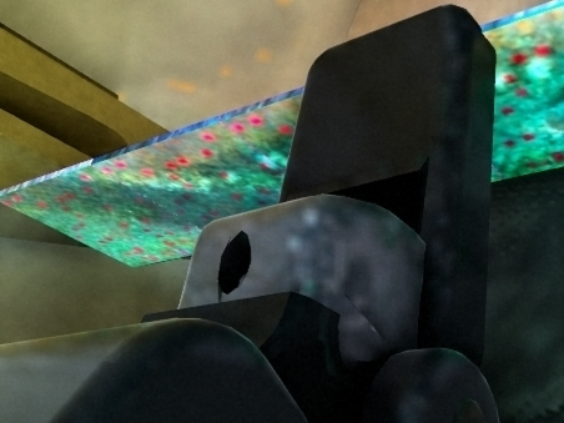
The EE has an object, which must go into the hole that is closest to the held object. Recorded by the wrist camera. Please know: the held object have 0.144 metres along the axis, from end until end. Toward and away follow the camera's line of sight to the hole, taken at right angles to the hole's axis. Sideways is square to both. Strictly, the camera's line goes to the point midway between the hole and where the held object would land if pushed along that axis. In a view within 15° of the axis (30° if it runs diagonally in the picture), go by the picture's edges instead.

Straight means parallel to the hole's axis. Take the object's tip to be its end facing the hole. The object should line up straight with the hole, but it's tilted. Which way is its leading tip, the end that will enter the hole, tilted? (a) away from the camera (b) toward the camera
b
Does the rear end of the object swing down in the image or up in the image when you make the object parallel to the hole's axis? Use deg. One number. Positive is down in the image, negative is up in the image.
-3
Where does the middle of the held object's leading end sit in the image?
(78, 229)
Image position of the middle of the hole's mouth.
(41, 109)
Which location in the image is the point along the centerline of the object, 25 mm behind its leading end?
(163, 207)
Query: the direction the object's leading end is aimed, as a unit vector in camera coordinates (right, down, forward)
[-0.83, 0.22, 0.51]
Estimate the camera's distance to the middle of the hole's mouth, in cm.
15.3 cm
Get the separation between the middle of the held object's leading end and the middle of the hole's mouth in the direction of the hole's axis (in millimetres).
1.6
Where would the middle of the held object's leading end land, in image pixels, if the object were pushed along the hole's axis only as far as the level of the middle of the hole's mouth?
(73, 231)
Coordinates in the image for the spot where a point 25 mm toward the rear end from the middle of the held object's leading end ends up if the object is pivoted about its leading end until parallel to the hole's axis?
(152, 206)
